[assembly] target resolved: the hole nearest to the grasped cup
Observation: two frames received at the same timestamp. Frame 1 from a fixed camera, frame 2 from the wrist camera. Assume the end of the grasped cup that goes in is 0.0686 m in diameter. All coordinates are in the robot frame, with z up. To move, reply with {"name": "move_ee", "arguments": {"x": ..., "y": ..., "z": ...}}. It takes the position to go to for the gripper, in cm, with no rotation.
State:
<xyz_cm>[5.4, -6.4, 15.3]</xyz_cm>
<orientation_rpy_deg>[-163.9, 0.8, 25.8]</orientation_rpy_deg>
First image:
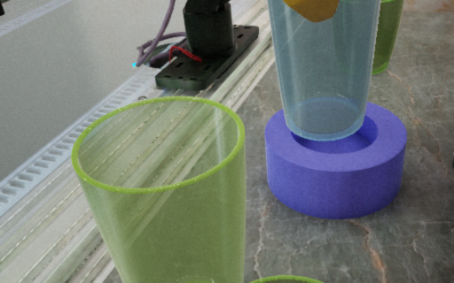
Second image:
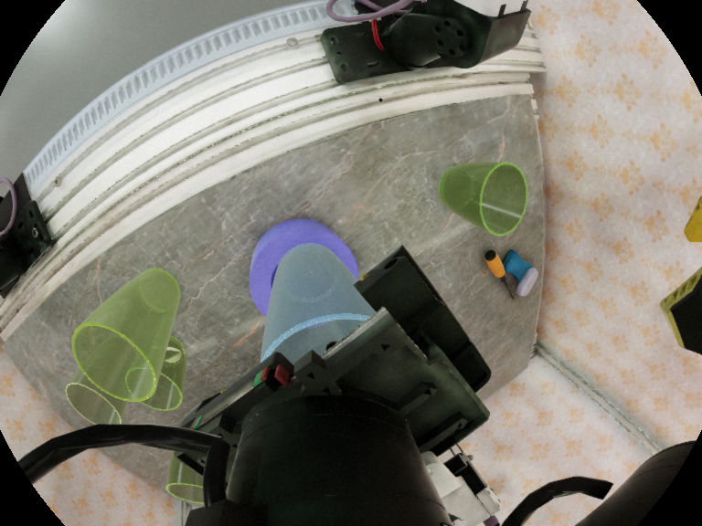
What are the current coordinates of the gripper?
[5.4, -6.4, 15.3]

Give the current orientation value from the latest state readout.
[-163.9, 0.8, 25.8]
